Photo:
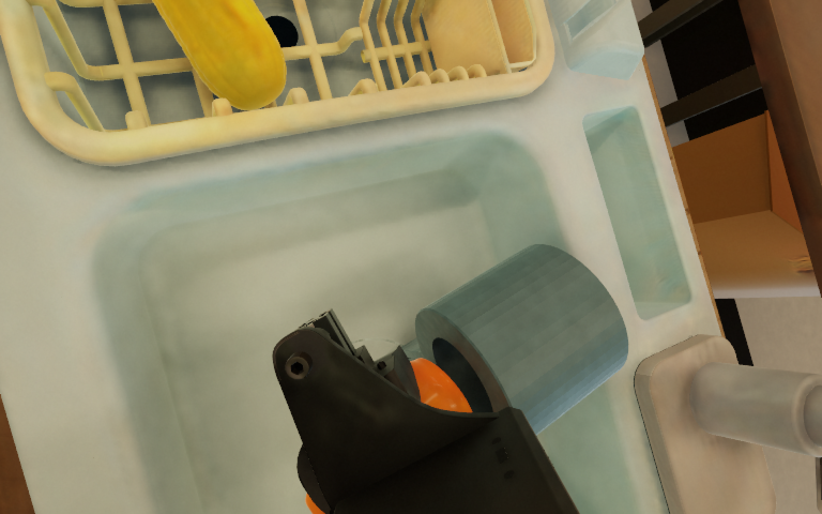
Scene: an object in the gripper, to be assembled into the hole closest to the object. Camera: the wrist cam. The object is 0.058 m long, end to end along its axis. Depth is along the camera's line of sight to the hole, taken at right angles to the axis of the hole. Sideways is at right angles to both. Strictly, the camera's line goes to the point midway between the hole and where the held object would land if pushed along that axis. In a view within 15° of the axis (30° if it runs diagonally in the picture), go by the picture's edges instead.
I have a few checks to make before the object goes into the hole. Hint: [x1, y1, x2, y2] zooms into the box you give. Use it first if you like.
[180, 154, 540, 514]
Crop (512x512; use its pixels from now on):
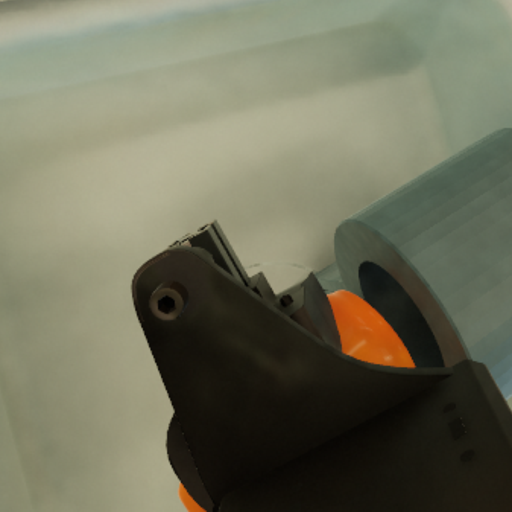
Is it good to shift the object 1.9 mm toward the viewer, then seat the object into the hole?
No. Swing the object's tail end 7° toward the top of the picture and 2° away from the viewer, pivoting on its leading end. Then make that move, and guide it straight in.
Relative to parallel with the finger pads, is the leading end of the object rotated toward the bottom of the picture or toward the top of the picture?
up
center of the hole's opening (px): (399, 322)
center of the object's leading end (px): (377, 335)
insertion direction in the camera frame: [0.82, -0.45, 0.36]
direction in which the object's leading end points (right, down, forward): [0.74, -0.52, 0.42]
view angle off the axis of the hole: 71°
